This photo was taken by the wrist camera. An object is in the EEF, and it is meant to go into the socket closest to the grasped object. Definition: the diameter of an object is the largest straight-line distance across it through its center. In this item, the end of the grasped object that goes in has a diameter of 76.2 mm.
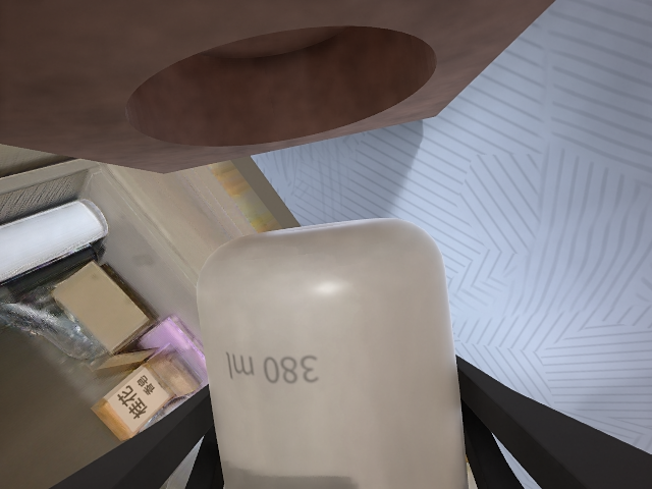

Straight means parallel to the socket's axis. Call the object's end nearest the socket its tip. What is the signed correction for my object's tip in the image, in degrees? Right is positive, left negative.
-4°
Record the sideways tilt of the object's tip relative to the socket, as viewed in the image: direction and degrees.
Right, 4°
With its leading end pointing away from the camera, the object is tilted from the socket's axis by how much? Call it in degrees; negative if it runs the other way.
0
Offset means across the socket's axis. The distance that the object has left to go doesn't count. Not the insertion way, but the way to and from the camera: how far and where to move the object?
7.8 mm closer to the camera
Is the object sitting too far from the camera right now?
Yes
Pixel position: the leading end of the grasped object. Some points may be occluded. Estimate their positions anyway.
[314, 226]
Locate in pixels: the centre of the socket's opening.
[287, 107]
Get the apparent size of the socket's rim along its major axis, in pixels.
315
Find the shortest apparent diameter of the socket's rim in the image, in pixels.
108
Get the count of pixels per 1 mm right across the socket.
3.5
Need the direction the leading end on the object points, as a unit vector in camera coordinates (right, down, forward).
[-0.13, -0.99, -0.09]
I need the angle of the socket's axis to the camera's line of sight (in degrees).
73
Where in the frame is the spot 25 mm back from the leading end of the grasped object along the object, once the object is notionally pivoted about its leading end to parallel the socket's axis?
[329, 302]
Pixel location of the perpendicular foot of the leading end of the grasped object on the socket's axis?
[311, 228]
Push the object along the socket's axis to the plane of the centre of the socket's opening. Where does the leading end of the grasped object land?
[292, 114]
